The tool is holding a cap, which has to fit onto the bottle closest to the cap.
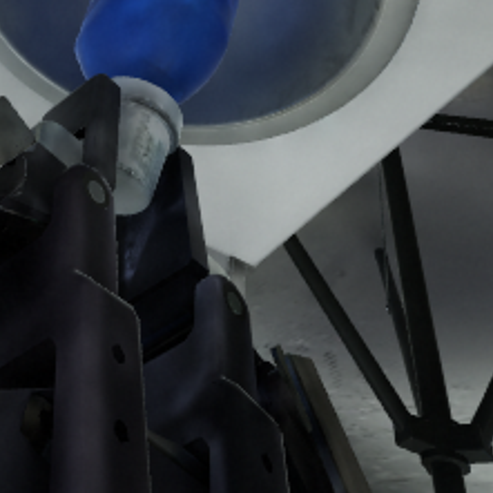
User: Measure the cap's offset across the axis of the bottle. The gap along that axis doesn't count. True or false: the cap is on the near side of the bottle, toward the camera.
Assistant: True
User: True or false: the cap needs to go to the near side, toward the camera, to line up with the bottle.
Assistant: False
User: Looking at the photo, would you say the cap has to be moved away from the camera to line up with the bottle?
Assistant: Yes
